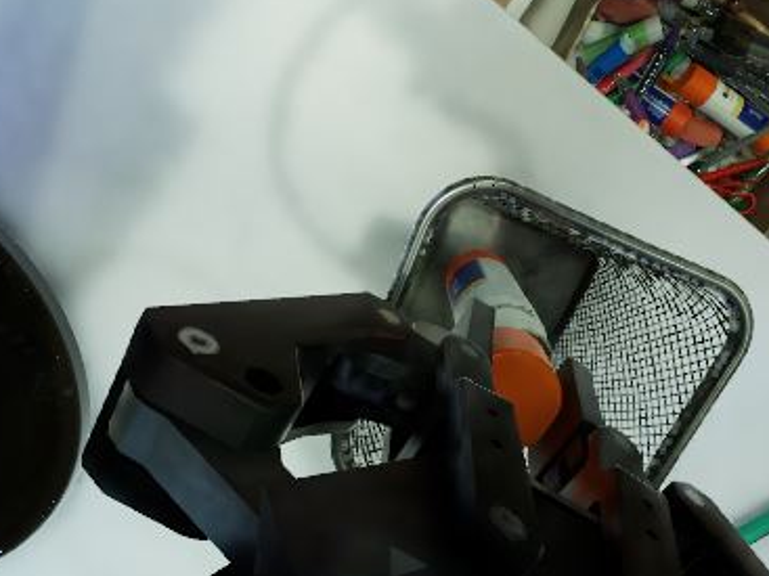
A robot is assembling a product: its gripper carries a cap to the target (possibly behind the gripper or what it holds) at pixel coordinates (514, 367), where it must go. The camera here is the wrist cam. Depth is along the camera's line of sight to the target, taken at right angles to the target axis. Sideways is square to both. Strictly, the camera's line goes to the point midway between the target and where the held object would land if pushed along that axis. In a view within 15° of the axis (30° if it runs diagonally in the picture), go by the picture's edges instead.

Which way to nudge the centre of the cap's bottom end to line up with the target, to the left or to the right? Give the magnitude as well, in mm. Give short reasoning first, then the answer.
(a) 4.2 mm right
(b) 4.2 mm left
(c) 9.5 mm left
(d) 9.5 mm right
Leading end at (500,372), target at (514,367)
Gap along the axis ≈ 2.3 mm
Pushed straight on, it lands at (499,369)
Its miss has a component of 14.7 px to the left
Scale that way ≈ 3.49 px/mm
Offset = 14.7 / 3.49 = 4.2 mm
Answer: a
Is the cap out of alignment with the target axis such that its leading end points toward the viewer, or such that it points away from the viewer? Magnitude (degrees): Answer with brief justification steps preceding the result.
Leading end at (500,372)
20 mm back along its center line: (506,395)
If it were straight, that would be at (511,402)
The difference has a component of 8.4 px toward the viewer
At about 3.48 px/mm, that's 8.4 / 3.48 = 2.4 mm
Its back end leans asin(2.4 / 20) = 7° that way, so its leading end points away from the viewer
Answer: 7° away
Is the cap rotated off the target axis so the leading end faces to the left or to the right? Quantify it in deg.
1° right
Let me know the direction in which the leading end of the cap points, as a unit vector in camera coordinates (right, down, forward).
[0.01, -0.31, 0.95]
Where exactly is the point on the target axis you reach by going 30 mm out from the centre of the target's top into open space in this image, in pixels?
(534,413)
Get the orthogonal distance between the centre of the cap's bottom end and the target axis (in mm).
4.4
